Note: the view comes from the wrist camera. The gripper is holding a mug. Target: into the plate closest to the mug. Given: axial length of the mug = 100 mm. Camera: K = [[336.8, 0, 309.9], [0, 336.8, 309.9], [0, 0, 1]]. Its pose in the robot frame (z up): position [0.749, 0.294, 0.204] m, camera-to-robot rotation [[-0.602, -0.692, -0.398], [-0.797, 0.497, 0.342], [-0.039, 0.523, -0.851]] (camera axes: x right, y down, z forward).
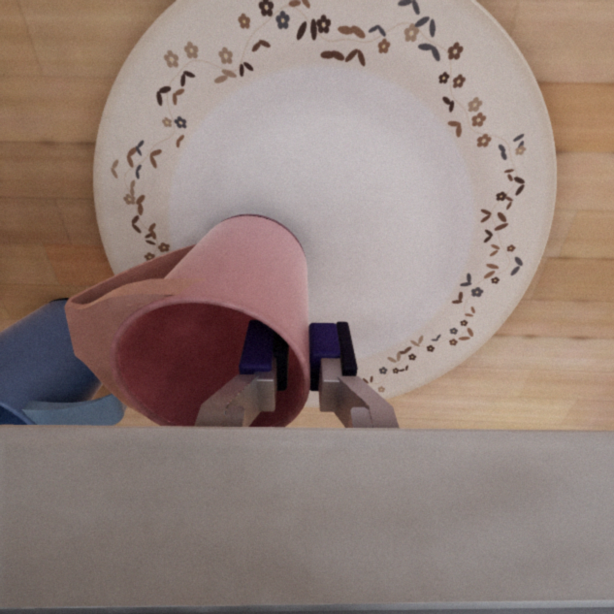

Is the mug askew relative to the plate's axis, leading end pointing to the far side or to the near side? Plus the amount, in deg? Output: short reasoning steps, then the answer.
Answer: Leading end at (254, 265)
50 mm back along its center line: (238, 309)
If it were straight, that would be at (236, 307)
The difference has a component of 2.3 px to the far side
At about 1.67 px/mm, that's 2.3 / 1.67 = 1.4 mm
Its tail end leans asin(1.4 / 50) = 2° that way, so its leading end points to the near side
So: Near side, 2°

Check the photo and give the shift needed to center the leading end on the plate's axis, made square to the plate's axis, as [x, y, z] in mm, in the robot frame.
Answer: [-19.3, -36.0, 0.0]

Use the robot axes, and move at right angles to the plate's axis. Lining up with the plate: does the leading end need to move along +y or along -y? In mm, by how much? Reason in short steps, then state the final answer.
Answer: Move right ≈ 37.3 mm, along [-0.79, -0.61, 0.00]
Move to the far side ≈ -16.5 mm, along [-0.61, 0.79, 0.00]
y: 37.3 × -0.61 + -16.5 × 0.79 = -35.8 mm
So: -y, 35.8 mm

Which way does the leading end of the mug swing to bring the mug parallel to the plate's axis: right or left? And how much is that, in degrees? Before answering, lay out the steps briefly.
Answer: Leading end at (254, 265)
50 mm back along its center line: (238, 309)
If it were straight, that would be at (236, 307)
The difference has a component of 2.3 px right
At about 2.04 px/mm, that's 2.3 / 2.04 = 1.1 mm
Its tail end leans asin(1.1 / 50) = 1° that way, so its leading end points left
So: Right, 1°

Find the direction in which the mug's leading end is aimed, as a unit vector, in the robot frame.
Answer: [0.04, -0.01, -1.00]

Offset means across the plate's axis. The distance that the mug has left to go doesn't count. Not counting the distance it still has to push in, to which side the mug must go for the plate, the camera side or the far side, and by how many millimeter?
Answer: To the camera side, 16.5 mm.

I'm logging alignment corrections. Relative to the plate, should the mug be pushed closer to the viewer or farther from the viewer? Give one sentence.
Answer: It should be pushed closer to the viewer.

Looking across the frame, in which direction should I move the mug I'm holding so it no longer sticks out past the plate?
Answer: To the right.

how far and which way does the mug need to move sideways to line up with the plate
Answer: 37.3 mm right

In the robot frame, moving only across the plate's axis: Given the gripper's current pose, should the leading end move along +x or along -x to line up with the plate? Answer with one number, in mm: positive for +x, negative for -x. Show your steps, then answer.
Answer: Move right ≈ 37.3 mm, along [-0.79, -0.61, 0.00]
Move to the far side ≈ -16.5 mm, along [-0.61, 0.79, 0.00]
x: 37.3 × -0.79 + -16.5 × -0.61 = -19.4 mm
So: -19.4

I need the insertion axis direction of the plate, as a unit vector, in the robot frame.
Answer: [0.00, 0.00, -1.00]

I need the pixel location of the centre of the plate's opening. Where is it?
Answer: (319, 255)

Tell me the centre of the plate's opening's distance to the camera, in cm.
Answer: 21.2 cm

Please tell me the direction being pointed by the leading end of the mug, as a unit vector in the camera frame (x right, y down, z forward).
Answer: [0.02, -0.55, 0.83]

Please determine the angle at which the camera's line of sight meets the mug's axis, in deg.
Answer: 28°

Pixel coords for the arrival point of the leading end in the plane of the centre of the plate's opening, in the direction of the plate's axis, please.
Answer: (255, 263)

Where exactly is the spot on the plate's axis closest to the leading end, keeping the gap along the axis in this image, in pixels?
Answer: (319, 257)

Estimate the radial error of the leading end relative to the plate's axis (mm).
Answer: 40.8 mm
